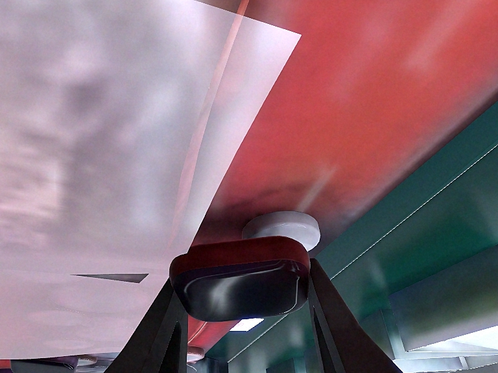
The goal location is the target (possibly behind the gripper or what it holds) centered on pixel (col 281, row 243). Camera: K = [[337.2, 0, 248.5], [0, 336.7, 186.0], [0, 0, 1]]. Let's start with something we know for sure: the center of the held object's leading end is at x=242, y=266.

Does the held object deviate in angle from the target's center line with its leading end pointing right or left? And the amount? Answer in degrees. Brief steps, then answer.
Leading end at x=242, y=266
10 mm back along its center line: x=243, y=293
If it were straight, that would be at x=243, y=295
The difference has a component of 0.2 px right
At about 3.07 px/mm, that's 0.2 / 3.07 = 0.1 mm
Its tail end leans asin(0.1 / 10) = 1° that way, so its leading end points left
So: Left, 1 degree

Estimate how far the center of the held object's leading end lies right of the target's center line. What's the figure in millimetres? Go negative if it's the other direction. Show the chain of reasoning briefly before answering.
Leading end at x=242, y=266, target at x=281, y=243
Gap along the axis ≈ 10.8 mm
Pushed straight on, it lands at x=240, y=238
Its miss has a component of 40.4 px left
Scale that way ≈ 2.69 px/mm
Offset = 40.4 / 2.69 = 15.0 mm
So: -15.0

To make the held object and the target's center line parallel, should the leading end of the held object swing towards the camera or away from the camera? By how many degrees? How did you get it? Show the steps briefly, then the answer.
If it were straight, the held object would be seen about 67° from end-on
It's seen about 60° from end-on
Its tail end leans 67 - 60 = 7° towards the camera, so its leading end points away from the camera
So: Towards, 7 degrees

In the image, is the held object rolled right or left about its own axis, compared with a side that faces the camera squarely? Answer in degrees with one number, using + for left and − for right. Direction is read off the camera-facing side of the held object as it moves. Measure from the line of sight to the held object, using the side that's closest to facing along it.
5

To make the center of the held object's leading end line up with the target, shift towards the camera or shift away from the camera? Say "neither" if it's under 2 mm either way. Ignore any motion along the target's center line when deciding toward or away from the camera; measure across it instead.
Away
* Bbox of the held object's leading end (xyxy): [171, 229, 300, 295]
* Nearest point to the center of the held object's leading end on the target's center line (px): x=285, y=270
